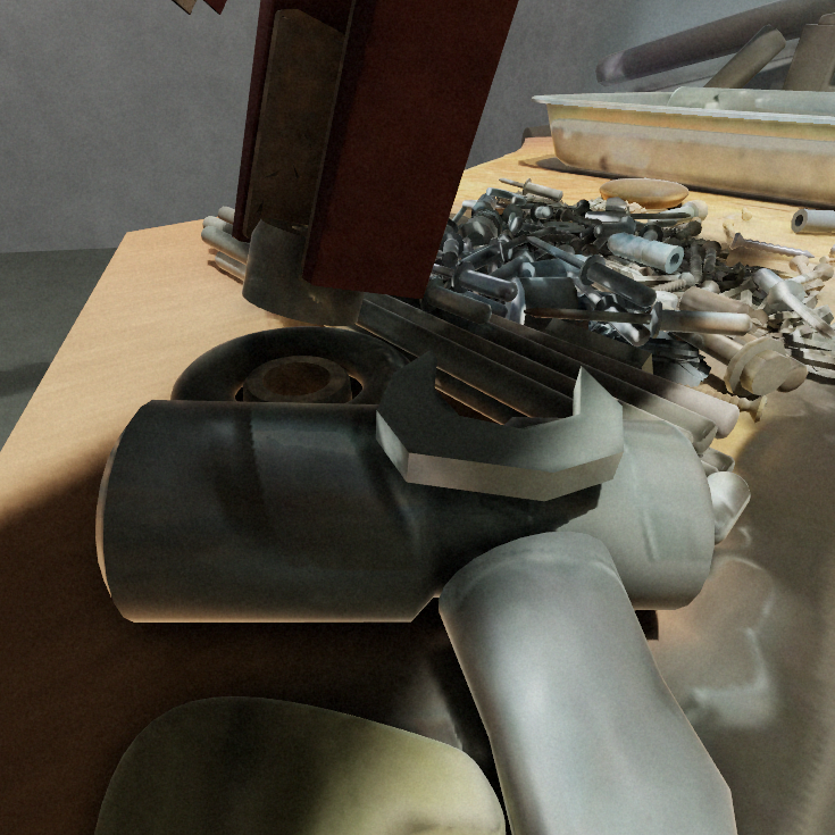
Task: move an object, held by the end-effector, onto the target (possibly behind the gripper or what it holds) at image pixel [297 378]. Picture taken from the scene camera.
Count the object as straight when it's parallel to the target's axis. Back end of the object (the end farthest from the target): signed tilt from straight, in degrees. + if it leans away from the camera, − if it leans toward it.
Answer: 8°
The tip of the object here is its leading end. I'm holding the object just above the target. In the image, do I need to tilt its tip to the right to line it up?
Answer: Yes
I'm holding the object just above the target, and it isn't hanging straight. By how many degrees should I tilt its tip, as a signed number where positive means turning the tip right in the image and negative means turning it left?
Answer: 16°
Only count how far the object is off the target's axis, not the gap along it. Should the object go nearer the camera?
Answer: Yes
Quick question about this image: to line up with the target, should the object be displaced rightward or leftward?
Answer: It should be displaced leftward.
